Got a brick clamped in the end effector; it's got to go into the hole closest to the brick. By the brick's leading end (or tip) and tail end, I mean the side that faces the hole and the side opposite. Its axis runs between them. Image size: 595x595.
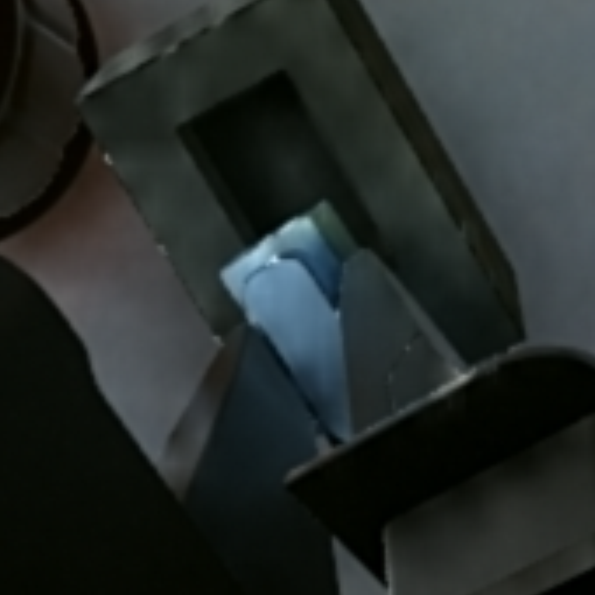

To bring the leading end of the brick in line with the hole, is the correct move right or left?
Left
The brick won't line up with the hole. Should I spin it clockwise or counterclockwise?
Spin it 6.1° clockwise.
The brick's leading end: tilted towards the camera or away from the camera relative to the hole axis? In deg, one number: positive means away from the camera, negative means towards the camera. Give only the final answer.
4.4
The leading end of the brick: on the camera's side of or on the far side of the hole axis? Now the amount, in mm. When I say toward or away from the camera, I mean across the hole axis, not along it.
Far side, 15 mm
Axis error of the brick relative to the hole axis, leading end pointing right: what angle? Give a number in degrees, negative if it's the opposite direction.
11.9
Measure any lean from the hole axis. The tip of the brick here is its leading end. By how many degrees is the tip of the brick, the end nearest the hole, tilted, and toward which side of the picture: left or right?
11.9° to the right
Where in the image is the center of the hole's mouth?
x=287, y=198
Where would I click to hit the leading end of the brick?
x=343, y=320
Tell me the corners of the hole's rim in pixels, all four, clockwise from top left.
x=173, y=127, x=284, y=67, x=401, y=268, x=290, y=322
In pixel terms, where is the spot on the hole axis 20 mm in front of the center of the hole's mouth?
x=274, y=247
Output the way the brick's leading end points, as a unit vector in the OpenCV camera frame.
[0.35, -0.15, 0.92]
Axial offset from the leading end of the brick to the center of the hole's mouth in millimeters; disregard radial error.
4 mm
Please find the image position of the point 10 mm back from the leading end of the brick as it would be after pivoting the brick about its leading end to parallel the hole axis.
x=339, y=349
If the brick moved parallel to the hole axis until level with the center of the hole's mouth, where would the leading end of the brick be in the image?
x=344, y=308
